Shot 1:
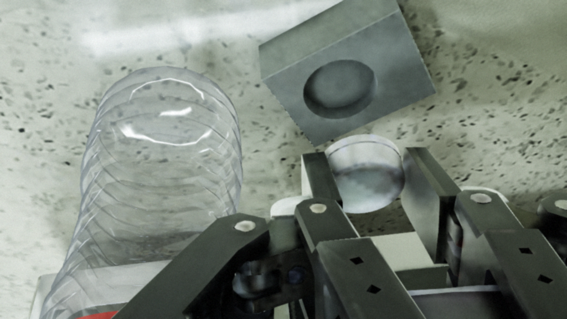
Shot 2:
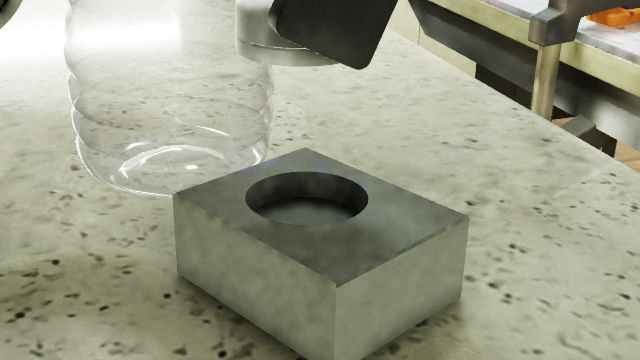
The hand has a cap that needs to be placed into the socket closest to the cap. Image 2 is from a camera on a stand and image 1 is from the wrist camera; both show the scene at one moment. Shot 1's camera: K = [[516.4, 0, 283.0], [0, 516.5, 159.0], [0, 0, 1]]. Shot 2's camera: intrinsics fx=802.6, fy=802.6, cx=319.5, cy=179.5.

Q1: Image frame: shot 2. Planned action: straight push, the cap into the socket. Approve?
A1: Not yet. Shift the cap 1.7 mm to the right and 1.2 mm further from the camera. Then guide it straight in.
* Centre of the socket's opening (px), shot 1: (340, 90)
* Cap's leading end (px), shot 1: (358, 162)
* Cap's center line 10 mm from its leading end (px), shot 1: (364, 185)
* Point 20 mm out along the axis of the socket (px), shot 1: (349, 126)
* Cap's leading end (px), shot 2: (301, 50)
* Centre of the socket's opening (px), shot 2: (306, 196)
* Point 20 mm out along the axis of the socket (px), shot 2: (308, 117)
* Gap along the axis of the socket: 35.8 mm
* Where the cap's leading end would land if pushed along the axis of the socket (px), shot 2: (299, 198)
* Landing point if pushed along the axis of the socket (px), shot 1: (341, 94)
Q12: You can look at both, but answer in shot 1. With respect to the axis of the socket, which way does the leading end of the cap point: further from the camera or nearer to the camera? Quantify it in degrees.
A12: 0°
